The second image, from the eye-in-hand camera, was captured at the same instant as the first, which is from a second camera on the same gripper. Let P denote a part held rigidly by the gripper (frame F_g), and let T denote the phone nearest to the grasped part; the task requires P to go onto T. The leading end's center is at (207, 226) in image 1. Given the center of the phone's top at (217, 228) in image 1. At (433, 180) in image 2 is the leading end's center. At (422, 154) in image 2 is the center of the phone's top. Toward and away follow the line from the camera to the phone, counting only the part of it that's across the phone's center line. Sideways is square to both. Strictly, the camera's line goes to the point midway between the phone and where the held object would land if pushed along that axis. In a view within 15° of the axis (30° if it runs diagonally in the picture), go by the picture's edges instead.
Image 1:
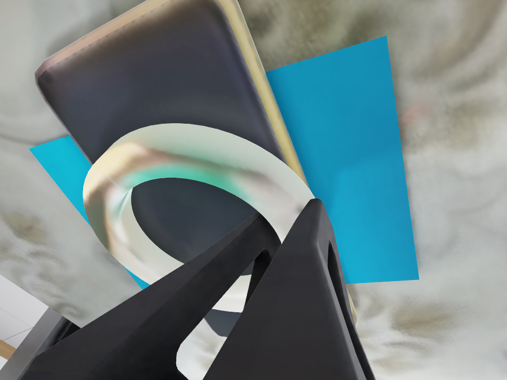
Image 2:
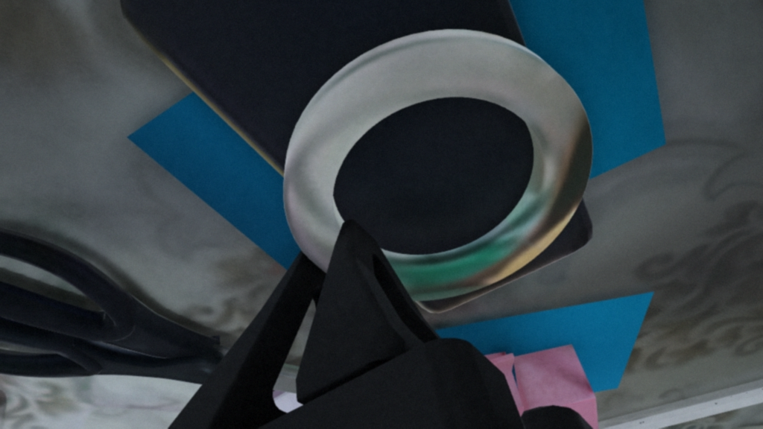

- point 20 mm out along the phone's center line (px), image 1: (202, 265)
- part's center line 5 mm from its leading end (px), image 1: (203, 236)
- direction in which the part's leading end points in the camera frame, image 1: [0.23, -0.65, 0.72]
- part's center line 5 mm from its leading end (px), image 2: (437, 189)
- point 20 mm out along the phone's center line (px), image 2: (433, 195)
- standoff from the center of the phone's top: 6.1 mm
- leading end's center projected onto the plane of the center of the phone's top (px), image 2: (430, 168)
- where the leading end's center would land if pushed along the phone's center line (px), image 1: (211, 216)

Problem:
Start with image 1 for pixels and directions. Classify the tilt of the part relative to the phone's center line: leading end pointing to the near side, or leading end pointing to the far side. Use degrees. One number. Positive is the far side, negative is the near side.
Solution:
-4

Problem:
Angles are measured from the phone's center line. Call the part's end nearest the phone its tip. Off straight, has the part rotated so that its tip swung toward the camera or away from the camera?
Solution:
Toward the camera

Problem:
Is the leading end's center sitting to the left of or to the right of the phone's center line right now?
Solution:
left

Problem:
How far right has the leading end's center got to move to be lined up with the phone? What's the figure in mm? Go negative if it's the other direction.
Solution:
4.0

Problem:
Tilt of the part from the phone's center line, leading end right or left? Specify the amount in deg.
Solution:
1 degree right

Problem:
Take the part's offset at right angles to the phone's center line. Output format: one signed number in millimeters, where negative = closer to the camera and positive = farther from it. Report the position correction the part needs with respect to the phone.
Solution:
5.3

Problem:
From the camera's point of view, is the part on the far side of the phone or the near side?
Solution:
The near side
